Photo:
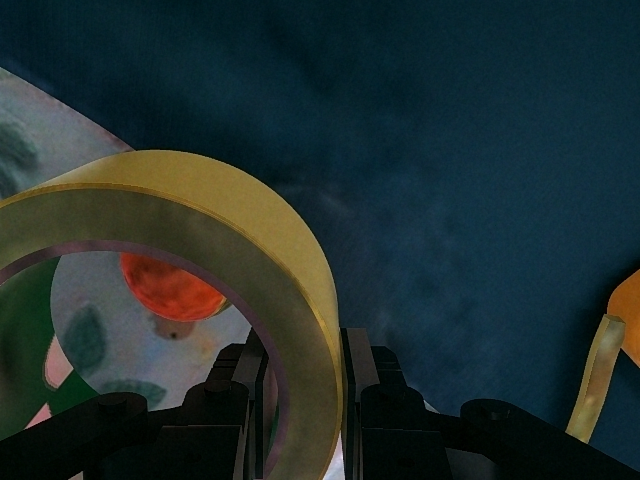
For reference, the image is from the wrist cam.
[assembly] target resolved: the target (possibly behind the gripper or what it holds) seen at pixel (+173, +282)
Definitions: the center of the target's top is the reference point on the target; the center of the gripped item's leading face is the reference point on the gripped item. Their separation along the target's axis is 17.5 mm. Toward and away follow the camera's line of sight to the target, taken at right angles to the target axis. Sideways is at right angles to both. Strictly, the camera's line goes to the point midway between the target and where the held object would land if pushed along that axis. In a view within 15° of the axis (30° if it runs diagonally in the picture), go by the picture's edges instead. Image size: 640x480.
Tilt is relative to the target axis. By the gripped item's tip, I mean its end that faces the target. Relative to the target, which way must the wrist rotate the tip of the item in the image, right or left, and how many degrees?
Left, 2 degrees
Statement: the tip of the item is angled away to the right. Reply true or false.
true
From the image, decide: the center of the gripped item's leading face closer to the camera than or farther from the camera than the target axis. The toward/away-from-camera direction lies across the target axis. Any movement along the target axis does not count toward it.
Farther
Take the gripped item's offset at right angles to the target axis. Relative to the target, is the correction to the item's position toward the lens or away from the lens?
Toward the lens
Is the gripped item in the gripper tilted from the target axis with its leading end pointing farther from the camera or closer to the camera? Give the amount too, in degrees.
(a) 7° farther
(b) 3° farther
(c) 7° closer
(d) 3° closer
b
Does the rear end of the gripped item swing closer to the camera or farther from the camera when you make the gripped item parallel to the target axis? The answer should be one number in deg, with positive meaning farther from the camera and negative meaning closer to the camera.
3
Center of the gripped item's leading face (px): (170, 317)
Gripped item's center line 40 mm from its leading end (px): (129, 386)
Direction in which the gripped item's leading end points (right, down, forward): [0.01, -0.29, 0.96]
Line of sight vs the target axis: 28°
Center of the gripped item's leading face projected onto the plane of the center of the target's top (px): (183, 292)
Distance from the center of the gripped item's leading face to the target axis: 4.8 mm
